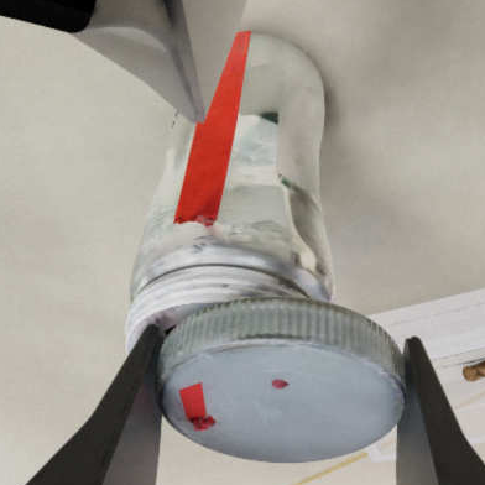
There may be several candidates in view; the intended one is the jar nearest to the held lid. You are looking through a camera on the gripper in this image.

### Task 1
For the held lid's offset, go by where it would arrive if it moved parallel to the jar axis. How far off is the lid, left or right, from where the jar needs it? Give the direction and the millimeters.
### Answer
13 mm right
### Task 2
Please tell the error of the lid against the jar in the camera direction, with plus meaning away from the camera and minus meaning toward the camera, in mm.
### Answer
-3 mm
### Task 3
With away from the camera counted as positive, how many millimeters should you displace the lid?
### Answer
3 mm
